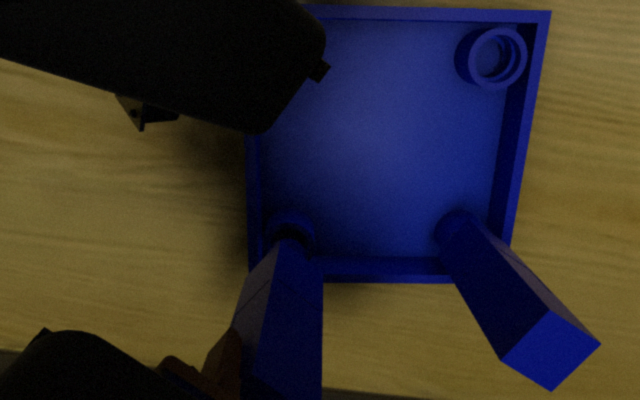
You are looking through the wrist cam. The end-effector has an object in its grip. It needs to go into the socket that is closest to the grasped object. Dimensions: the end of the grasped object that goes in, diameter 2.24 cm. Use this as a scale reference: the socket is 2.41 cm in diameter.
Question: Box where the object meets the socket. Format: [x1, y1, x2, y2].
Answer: [200, 200, 340, 340]
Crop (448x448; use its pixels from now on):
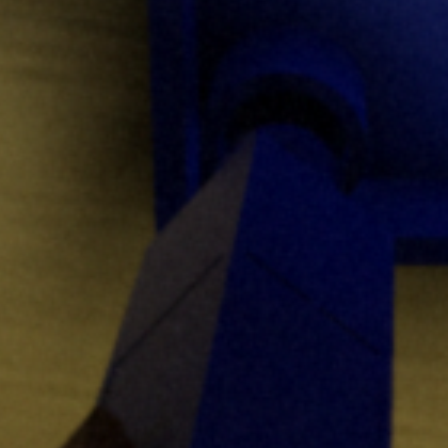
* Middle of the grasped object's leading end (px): (282, 172)
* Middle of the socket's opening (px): (283, 150)
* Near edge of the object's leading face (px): (286, 121)
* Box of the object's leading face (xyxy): [227, 121, 337, 222]
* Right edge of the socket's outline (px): (348, 155)
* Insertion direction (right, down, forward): [-0.03, -0.34, 0.94]
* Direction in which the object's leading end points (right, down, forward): [0.01, -0.35, 0.94]
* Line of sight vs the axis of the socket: 26 degrees
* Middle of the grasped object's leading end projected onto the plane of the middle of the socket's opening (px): (284, 148)
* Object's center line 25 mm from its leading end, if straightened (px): (276, 239)
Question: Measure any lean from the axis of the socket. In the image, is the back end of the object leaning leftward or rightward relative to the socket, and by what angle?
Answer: Leftward, 2°
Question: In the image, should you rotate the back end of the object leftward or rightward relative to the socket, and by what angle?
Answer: Rightward, 2°
